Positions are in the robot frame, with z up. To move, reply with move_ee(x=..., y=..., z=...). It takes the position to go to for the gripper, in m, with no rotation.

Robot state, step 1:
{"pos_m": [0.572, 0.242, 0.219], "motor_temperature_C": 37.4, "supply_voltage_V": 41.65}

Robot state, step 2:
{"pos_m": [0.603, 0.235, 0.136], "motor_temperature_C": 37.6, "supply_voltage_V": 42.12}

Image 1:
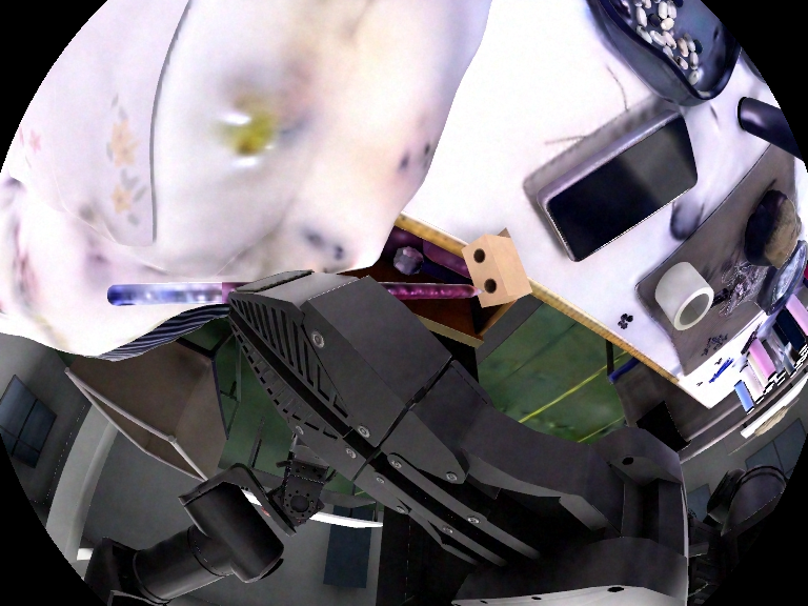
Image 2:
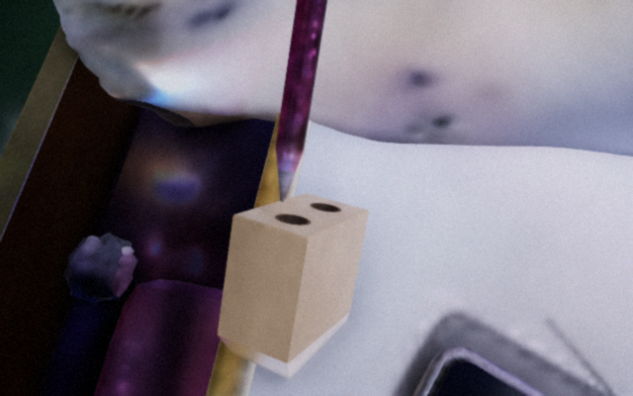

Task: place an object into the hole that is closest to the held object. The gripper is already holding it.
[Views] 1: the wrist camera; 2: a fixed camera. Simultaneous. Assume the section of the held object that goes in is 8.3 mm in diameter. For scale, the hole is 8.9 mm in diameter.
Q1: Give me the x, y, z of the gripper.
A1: [0.603, 0.235, 0.136]
